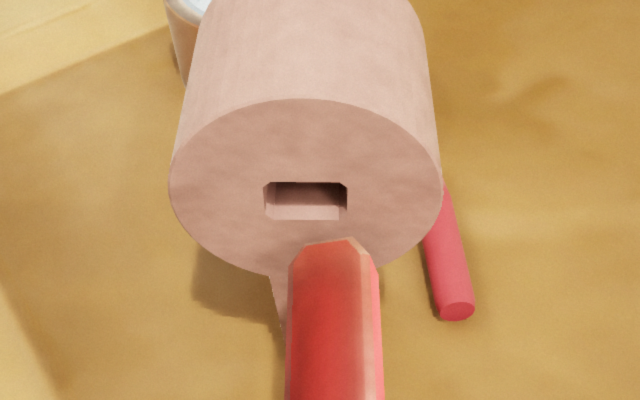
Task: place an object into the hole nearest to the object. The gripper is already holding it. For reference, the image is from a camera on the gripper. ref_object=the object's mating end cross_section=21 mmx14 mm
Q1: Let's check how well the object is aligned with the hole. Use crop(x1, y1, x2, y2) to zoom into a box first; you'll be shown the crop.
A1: crop(120, 50, 470, 400)
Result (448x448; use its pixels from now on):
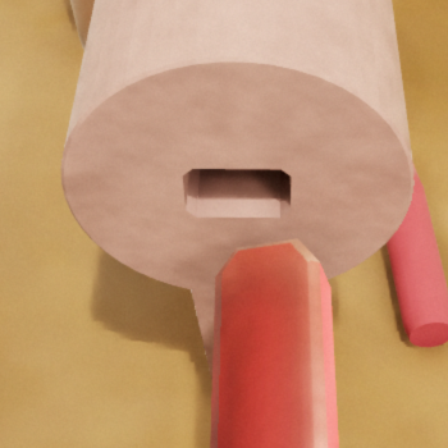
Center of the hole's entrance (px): (237, 194)
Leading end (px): (273, 256)
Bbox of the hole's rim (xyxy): [181, 168, 291, 217]
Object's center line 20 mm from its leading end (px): (273, 346)
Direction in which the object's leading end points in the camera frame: [0.01, -0.81, 0.59]
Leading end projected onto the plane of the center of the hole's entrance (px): (273, 210)
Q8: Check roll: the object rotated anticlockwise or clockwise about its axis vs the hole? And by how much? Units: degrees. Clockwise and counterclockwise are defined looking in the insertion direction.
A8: 15 deg anticlockwise
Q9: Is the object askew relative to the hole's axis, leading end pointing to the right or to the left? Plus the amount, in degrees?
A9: 0 deg
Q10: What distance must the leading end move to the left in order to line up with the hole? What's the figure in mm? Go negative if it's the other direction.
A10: 8
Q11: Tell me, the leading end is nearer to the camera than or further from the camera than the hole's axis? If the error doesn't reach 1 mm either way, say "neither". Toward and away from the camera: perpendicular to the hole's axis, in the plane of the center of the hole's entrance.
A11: Further
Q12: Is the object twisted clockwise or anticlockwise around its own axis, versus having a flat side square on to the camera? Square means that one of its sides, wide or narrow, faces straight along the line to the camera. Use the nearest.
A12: Anticlockwise
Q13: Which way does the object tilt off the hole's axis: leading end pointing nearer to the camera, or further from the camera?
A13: Nearer
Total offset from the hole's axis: 9 mm
